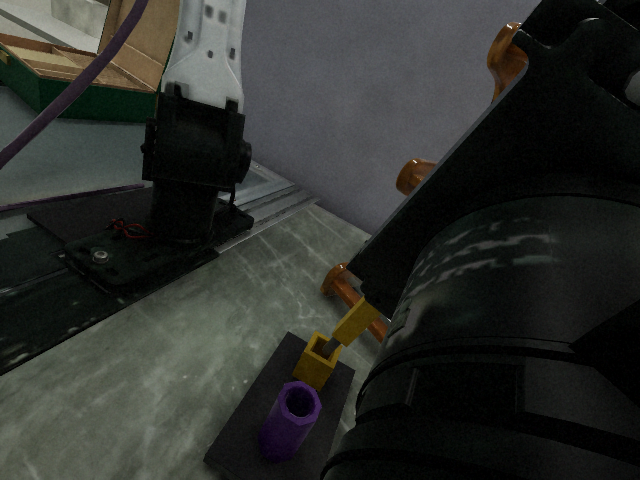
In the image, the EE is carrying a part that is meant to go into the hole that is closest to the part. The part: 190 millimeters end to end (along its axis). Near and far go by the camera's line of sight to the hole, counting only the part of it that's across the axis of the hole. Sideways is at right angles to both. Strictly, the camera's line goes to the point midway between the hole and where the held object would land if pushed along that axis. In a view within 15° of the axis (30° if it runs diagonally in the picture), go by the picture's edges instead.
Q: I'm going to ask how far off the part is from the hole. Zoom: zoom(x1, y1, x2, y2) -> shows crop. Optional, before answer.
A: zoom(280, 300, 380, 400)
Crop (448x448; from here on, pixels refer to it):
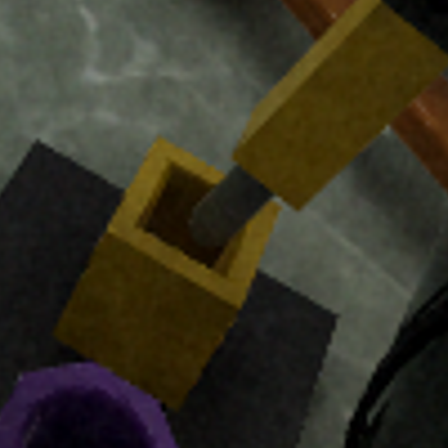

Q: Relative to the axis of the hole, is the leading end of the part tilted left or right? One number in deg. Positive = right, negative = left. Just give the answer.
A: -11

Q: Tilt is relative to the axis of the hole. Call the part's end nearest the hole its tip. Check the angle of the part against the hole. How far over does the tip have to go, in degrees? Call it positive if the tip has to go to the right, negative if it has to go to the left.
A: +11°

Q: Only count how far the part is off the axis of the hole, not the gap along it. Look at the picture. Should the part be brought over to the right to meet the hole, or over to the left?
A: left

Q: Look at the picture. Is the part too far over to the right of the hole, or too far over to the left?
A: right

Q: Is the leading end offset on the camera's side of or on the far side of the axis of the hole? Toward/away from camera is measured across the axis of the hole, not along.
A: camera's side

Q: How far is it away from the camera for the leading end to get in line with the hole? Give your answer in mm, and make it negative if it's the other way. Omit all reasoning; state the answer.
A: 4.8
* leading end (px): [202, 233]
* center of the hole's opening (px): [197, 217]
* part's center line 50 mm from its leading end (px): [376, 57]
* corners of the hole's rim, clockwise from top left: [171, 162], [253, 209], [224, 276], [138, 225]
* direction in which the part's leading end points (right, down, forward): [-0.54, 0.71, 0.45]
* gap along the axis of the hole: 2.3 mm
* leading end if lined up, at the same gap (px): [201, 209]
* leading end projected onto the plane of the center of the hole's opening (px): [197, 242]
